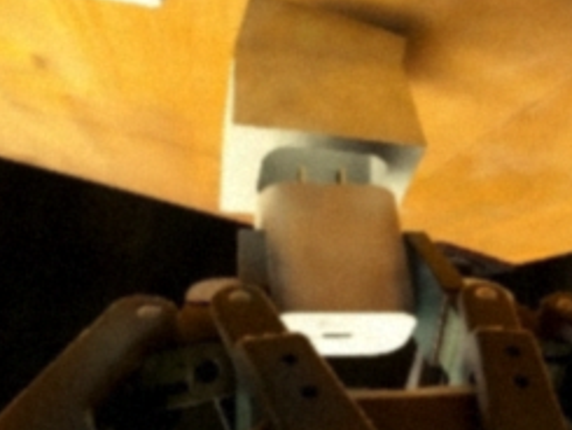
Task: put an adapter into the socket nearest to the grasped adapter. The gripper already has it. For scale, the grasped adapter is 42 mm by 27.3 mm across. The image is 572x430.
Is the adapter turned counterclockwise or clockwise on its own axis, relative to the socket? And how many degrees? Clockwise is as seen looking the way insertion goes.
counterclockwise, 4°
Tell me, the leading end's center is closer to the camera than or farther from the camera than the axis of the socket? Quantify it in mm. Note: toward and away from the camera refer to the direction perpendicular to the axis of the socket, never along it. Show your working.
Leading end at [320, 170], socket at [321, 180]
Gap along the axis ≈ 4.1 mm
Pushed straight in, it lands at [319, 161]
Its miss has a component of 19.6 px closer to the camera
Scale that way ≈ 2.13 px/mm
Offset = 19.6 / 2.13 = 9.2 mm
=> closer, 9.2 mm
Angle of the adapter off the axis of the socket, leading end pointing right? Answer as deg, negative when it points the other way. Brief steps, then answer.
Leading end at [320, 170]
50 mm back along its center line: [334, 310]
If it were straight, that would be at [334, 302]
The difference has a component of 0.1 px left
At about 3.68 px/mm, that's 0.1 / 3.68 = 0.0 mm
Its back end leans asin(0.0 / 50) = 0° that way
=> 0
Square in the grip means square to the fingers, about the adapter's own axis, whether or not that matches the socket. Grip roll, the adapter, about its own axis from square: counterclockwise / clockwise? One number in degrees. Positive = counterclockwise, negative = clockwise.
-1
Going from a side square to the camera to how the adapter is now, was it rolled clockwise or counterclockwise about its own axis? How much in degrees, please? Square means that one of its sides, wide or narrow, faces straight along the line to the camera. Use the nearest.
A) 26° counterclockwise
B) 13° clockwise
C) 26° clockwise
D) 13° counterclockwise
B
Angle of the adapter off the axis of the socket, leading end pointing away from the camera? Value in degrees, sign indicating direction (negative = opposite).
-5
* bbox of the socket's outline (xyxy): [257, 146, 387, 211]
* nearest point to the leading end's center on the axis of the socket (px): [322, 189]
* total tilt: 5°
